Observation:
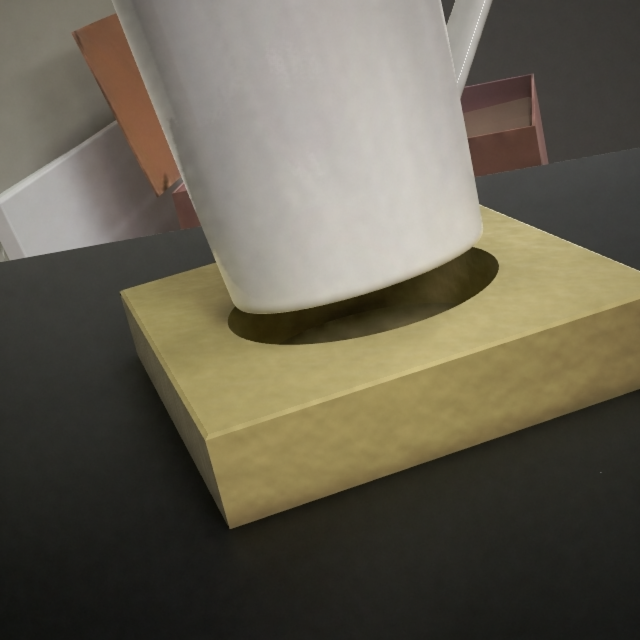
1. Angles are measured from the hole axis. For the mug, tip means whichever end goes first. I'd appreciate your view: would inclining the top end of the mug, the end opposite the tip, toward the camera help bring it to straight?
Yes
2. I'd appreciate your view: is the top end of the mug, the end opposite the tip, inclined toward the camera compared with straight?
No
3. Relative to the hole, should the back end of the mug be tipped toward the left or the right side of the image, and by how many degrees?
Toward the right side, 4 degrees
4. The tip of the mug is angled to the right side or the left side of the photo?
It is angled to the right side.
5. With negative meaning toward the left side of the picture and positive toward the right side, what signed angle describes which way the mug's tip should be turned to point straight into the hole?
-4°
